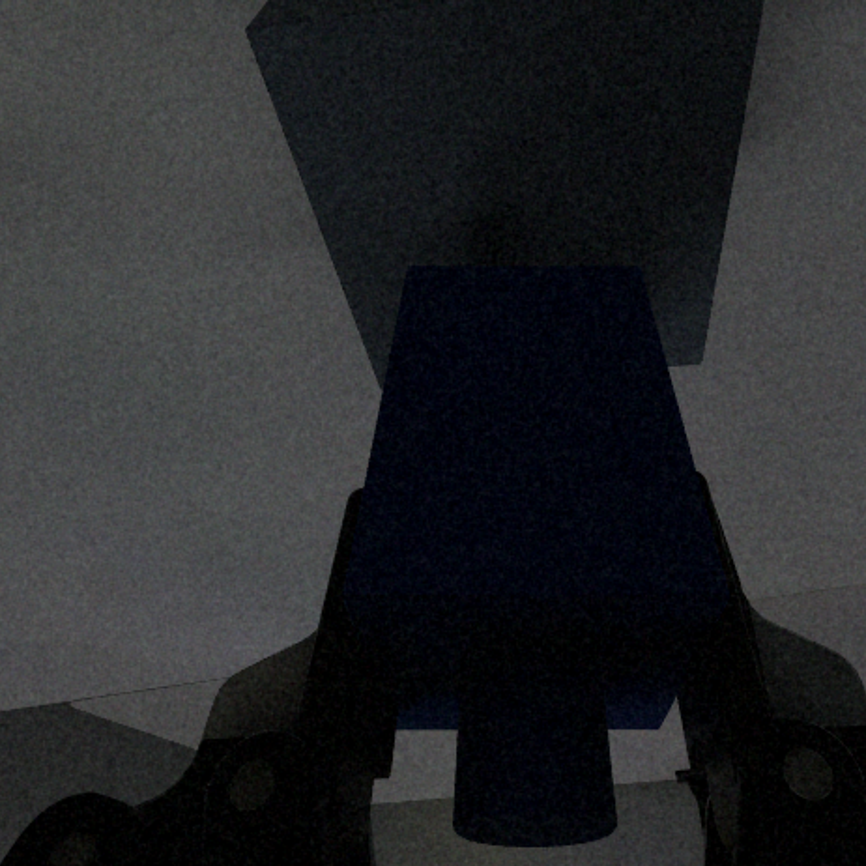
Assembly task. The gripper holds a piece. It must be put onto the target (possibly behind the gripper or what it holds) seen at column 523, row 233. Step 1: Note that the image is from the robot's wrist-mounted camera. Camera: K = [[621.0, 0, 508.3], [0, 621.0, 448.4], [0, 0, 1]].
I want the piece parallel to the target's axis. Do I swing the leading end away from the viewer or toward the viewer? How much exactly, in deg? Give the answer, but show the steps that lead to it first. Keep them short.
If it were straight, the piece would be seen about 42° from end-on
It's seen about 39° from end-on
Its tail end leans 42 - 39 = 3° toward the viewer, so its leading end points away from the viewer
=> 3° toward
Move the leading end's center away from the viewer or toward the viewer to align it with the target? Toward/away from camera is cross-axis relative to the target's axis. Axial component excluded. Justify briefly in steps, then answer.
Leading end at (521, 357), target at (523, 233)
Gap along the axis ≈ 25.4 mm
Pushed straight on, it lands at (520, 286)
Its miss has a component of 52.4 px away from the viewer
Scale that way ≈ 3.75 px/mm
Offset = 52.4 / 3.75 = 14.0 mm
=> toward
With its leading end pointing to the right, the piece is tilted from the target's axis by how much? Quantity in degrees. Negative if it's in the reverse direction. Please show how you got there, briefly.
Leading end at (521, 357)
50 mm back along its center line: (527, 555)
If it were straight, that would be at (526, 562)
The difference has a component of 1.1 px to the right
At about 6.16 px/mm, that's 1.1 / 6.16 = 0.2 mm
Its tail end leans asin(0.2 / 50) = 0° that way
=> 0
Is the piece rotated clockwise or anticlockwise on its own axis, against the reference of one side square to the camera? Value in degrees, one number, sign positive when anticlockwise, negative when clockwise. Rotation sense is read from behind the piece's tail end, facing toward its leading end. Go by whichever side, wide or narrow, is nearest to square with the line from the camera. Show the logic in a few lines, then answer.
Across its leading end, its midline runs from (418, 357) to (624, 357)
Square to the camera, that would run from (419, 360) to (625, 353)
So it's rolled about 2° clockwise
=> -2
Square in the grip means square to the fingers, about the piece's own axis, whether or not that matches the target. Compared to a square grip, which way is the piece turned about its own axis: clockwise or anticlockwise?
clockwise
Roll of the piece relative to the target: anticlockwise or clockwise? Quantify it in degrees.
7° clockwise
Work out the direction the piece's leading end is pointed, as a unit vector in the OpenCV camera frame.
[0.00, -0.74, 0.67]
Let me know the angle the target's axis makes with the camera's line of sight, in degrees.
31
